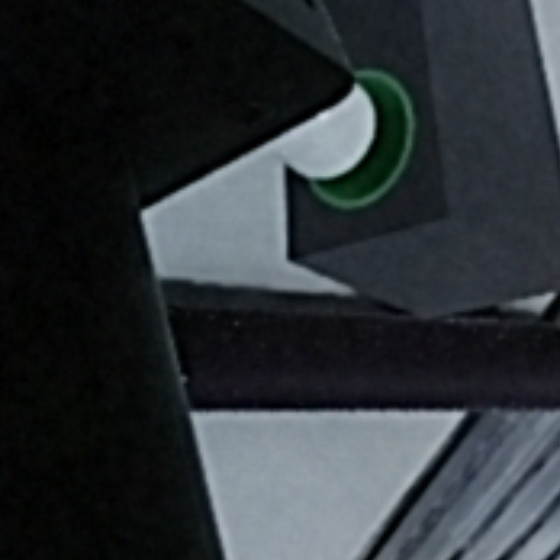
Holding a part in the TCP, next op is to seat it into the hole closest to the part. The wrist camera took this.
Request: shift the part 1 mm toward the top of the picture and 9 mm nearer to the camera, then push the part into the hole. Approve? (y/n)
No. That move goes the wrong way. Tilt the part's back end 7 deg toward the bottom of the picture and 6 deg further from the camera, pivoting on its leading end. Move the part 1 mm toward the top of the picture and 9 mm further from the camera. Then guide it straight in.

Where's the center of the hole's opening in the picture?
(355, 137)

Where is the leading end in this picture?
(330, 130)

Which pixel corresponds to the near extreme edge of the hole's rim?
(400, 159)

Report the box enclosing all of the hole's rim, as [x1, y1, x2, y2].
[307, 77, 407, 200]

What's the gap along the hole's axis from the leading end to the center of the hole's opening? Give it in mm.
17 mm

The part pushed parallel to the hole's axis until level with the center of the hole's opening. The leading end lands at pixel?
(378, 154)

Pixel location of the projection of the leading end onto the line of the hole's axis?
(308, 113)
